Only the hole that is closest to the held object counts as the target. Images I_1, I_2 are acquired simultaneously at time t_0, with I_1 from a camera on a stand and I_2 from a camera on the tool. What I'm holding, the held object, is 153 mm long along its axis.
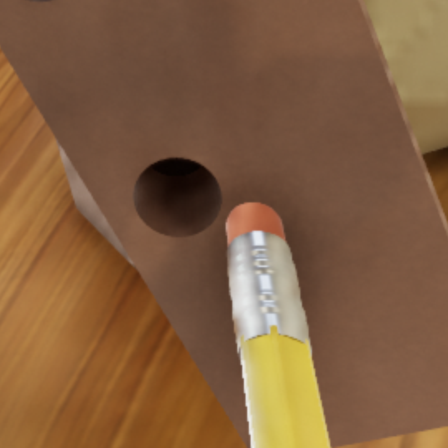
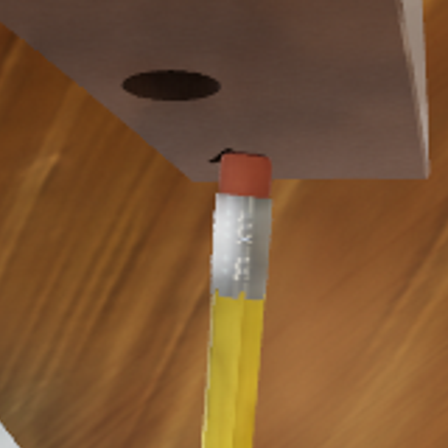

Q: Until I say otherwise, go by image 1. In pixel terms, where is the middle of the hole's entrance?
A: (176, 198)
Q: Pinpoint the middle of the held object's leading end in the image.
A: (252, 217)
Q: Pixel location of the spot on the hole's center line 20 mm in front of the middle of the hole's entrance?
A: (179, 282)
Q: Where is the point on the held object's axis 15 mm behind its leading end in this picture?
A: (268, 320)
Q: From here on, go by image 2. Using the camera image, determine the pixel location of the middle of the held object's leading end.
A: (247, 151)
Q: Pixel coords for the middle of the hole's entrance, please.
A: (171, 86)
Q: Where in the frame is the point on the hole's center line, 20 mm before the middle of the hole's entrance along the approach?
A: (171, 235)
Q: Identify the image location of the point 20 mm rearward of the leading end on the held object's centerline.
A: (237, 302)
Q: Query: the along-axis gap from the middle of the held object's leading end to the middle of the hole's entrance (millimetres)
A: 8.9
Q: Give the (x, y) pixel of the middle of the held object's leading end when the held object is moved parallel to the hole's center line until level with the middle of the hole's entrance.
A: (246, 86)
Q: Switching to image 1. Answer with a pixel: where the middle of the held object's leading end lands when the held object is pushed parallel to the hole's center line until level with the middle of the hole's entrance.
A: (243, 185)
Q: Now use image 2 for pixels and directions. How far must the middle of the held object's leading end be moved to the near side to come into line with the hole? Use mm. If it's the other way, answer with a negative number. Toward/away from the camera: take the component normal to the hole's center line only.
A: -0.2
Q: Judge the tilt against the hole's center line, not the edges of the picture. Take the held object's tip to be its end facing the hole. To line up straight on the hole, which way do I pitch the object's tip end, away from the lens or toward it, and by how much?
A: Away from the lens, 17°
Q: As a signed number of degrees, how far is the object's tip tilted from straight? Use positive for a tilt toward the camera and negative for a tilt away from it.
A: +17°
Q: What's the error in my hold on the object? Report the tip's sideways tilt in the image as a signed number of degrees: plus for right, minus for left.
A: 3°
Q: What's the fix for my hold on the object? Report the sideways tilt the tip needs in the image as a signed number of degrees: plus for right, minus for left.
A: -3°
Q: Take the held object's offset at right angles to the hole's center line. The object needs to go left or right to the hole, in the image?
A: Left
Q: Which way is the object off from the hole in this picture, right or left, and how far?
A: Right, 9.5 mm
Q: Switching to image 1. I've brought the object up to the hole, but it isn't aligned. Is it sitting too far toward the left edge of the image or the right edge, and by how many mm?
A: The right edge, 9.5 mm
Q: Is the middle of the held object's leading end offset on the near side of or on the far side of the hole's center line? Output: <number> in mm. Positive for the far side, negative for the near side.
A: -0.9
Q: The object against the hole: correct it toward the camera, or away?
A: away
